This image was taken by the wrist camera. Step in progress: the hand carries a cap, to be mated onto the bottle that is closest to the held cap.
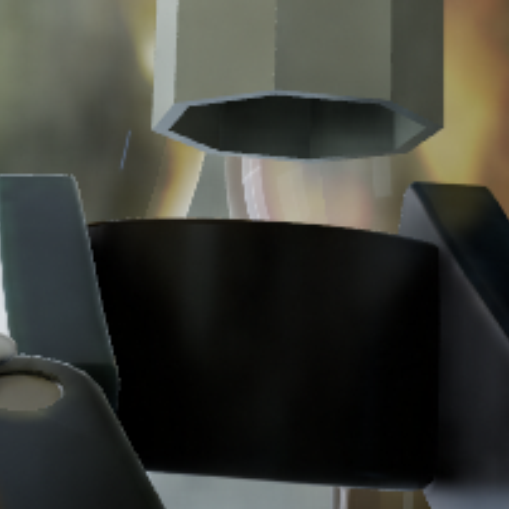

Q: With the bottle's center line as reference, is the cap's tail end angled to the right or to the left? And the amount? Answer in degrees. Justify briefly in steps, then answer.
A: Leading end at [255, 237]
20 mm back along its center line: [245, 478]
If it were straight, that would be at [250, 478]
The difference has a component of 5.3 px to the left
At about 12.35 px/mm, that's 5.3 / 12.35 = 0.4 mm
Its tail end leans asin(0.4 / 20) = 1° that way, so its leading end points to the right
=> 1° left
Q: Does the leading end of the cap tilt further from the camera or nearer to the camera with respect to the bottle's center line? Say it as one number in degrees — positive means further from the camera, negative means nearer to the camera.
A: -5
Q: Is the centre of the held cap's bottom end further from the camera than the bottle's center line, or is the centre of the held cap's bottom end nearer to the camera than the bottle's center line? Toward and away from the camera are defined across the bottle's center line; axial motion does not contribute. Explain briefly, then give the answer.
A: Leading end at [255, 237], bottle at [292, 130]
Gap along the axis ≈ 11.3 mm
Pushed straight on, it lands at [257, 108]
Its miss has a component of 21.6 px nearer to the camera
Scale that way ≈ 2.83 px/mm
Offset = 21.6 / 2.83 = 7.6 mm
=> nearer
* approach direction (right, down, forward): [0.07, -0.96, 0.26]
